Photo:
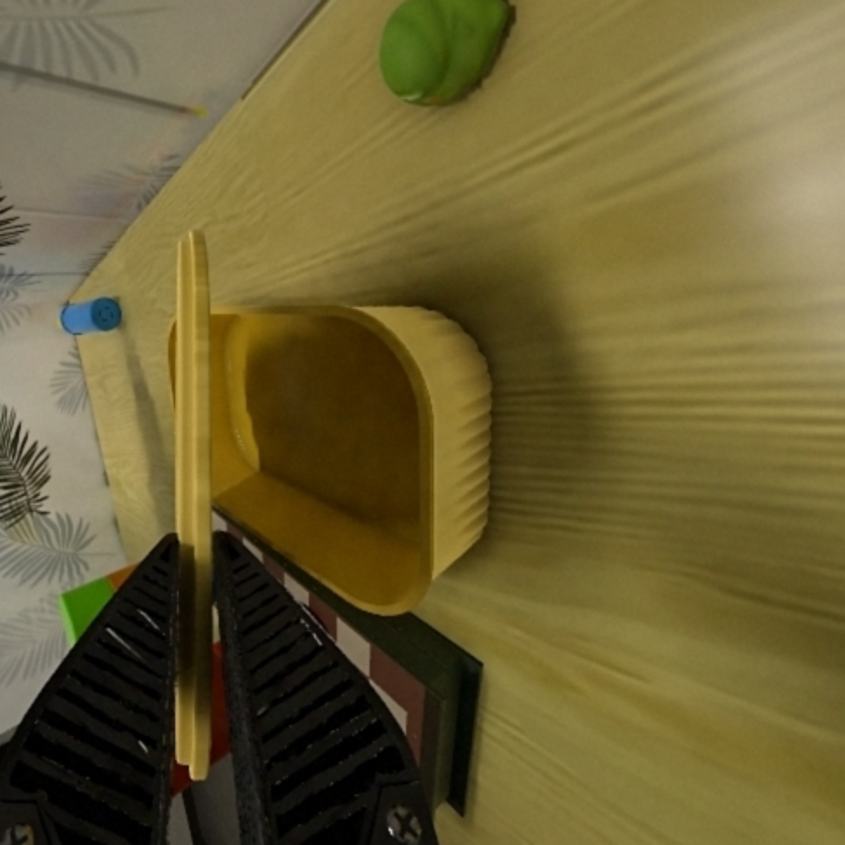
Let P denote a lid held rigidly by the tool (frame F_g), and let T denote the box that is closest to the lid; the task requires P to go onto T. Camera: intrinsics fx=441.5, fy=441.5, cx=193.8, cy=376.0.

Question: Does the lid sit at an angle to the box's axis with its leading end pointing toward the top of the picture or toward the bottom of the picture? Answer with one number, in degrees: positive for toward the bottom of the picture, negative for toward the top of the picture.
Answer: 17.4
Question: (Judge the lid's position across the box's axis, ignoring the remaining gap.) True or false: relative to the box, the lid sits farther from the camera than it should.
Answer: False
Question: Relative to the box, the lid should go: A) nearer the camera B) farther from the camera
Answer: B
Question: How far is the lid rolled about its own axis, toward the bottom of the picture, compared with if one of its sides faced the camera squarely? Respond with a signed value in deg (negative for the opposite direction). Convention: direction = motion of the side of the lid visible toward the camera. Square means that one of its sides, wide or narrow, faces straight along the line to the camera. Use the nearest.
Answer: 2.4
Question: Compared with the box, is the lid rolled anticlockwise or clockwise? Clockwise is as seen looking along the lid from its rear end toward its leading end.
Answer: anticlockwise
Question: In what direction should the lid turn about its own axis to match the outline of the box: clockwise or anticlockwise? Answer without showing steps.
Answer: clockwise
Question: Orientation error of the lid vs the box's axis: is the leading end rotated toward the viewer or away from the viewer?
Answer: toward
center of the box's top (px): (253, 430)
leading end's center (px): (191, 464)
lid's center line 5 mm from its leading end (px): (181, 464)
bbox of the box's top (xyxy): [165, 304, 431, 611]
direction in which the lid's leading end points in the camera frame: [1.00, 0.01, 0.04]
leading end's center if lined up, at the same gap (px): (164, 458)
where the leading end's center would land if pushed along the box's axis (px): (287, 432)
